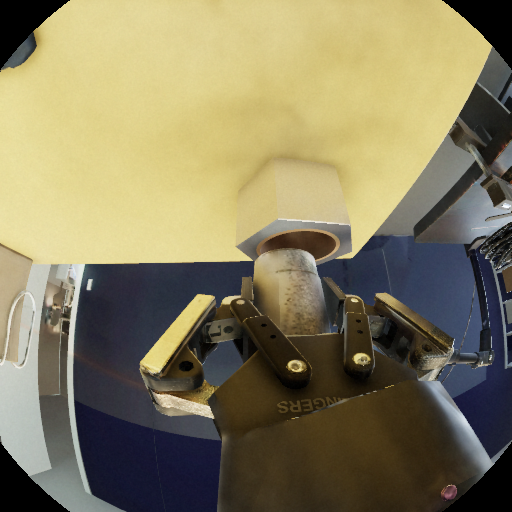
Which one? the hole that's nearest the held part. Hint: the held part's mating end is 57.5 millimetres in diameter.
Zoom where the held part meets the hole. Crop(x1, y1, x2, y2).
crop(200, 200, 370, 370)
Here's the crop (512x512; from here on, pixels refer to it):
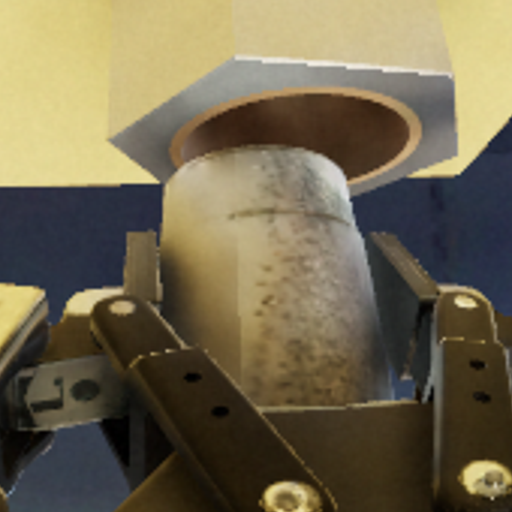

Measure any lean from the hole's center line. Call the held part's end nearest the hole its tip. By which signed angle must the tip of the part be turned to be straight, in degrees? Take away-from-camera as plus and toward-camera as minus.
-3°

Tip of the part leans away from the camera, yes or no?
Yes

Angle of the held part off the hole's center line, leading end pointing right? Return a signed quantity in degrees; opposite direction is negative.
-1

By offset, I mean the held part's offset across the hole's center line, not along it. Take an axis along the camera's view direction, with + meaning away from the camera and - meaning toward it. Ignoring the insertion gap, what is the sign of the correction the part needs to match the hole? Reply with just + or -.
-

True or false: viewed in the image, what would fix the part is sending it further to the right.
True

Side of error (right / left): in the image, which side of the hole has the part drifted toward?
Left
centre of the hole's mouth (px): (296, 149)
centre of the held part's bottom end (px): (254, 184)
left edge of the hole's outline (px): (180, 158)
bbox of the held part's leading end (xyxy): [166, 143, 341, 216]
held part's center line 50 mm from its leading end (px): (264, 371)

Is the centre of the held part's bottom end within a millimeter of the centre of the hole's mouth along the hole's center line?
no
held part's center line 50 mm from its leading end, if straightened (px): (263, 372)
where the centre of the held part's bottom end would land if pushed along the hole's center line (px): (253, 162)
